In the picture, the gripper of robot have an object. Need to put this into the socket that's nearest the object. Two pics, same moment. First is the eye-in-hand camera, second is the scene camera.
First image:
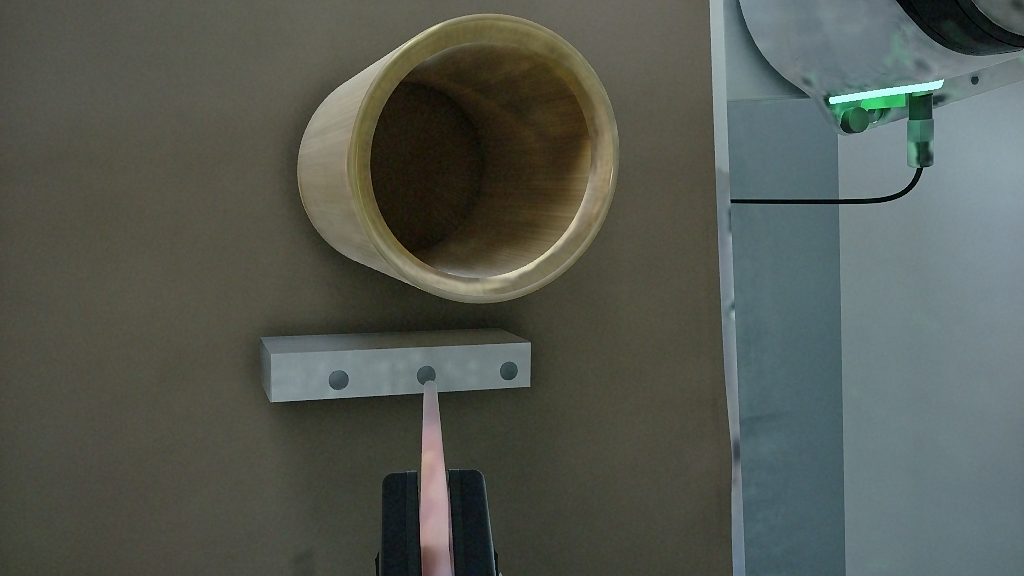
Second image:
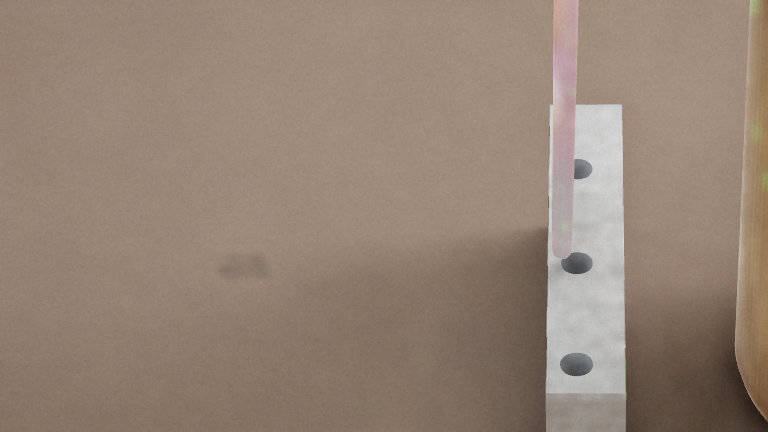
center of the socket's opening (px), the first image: (426, 375)
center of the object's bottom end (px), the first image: (430, 385)
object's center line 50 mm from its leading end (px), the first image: (431, 413)
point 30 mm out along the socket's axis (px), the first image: (447, 390)
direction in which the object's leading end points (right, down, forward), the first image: [-0.09, -0.08, 0.99]
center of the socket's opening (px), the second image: (576, 263)
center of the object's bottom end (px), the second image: (561, 256)
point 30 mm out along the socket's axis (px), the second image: (576, 167)
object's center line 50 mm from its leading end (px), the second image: (565, 63)
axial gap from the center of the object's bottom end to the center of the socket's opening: 2.9 mm
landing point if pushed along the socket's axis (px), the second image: (561, 265)
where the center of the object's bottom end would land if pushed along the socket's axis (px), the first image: (428, 384)

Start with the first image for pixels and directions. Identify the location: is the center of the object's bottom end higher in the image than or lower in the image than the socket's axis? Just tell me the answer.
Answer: lower

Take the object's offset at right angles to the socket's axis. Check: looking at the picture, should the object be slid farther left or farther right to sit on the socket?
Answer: Farther left

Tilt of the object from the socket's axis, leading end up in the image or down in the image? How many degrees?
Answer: down, 1 degree

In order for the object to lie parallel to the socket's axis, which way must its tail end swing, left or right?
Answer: right

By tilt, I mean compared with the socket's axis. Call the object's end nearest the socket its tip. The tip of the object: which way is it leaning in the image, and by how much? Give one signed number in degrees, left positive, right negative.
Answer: -14°

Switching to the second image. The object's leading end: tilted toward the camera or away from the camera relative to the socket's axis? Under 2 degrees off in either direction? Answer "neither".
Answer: toward
